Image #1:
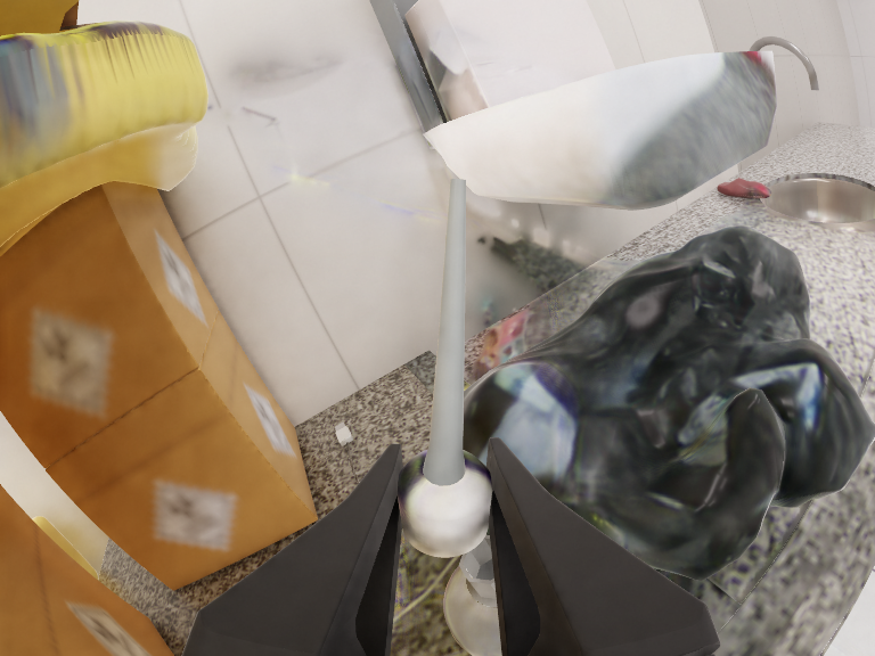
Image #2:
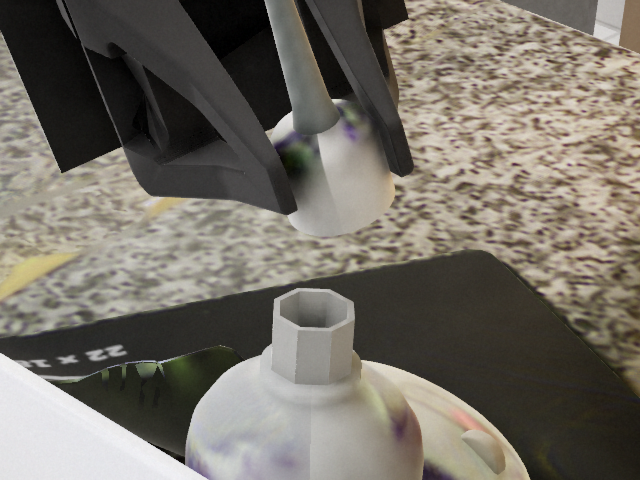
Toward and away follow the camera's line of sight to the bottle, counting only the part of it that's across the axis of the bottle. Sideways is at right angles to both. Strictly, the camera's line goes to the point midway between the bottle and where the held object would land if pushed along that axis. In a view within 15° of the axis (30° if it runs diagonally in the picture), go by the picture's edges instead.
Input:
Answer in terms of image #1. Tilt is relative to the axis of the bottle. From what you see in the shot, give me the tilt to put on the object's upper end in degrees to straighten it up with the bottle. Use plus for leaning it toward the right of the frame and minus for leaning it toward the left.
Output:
-17°
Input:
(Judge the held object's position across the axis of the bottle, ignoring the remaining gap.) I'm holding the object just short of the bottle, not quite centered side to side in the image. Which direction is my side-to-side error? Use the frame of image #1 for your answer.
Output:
Leftward.
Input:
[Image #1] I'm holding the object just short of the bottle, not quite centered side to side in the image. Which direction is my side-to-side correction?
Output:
Rightward.
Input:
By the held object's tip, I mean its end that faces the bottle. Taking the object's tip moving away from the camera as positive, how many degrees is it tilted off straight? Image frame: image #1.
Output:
8°
